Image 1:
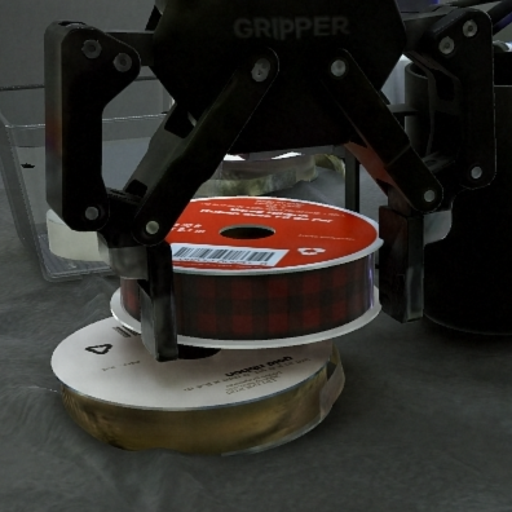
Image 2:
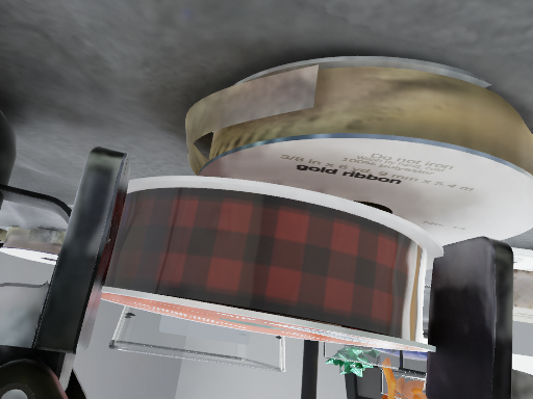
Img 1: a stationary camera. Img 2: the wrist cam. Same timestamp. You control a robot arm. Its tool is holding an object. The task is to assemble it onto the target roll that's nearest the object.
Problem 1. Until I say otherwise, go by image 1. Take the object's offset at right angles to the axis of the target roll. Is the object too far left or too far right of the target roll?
right

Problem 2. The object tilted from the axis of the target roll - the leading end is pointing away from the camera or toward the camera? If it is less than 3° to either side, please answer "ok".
ok

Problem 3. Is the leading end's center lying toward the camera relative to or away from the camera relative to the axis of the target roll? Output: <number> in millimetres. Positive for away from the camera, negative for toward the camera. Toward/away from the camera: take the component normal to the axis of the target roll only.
9.9

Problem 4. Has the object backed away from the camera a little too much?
Yes

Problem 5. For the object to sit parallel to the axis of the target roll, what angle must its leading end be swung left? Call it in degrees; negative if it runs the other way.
-1
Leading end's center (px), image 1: (248, 300)
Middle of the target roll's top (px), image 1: (229, 338)
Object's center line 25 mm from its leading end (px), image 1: (246, 234)
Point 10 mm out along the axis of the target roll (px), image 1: (228, 312)
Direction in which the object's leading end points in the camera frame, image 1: [-0.01, 0.91, 0.41]
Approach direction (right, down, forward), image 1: [0.01, 0.91, 0.42]
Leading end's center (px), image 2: (268, 237)
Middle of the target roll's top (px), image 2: (311, 205)
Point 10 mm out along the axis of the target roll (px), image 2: (307, 237)
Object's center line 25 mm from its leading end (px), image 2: (254, 321)
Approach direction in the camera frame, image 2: [0.14, -0.94, 0.30]
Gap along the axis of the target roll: 11.0 mm
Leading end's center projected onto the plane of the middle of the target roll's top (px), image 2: (272, 203)
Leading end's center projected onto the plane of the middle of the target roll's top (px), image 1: (249, 328)
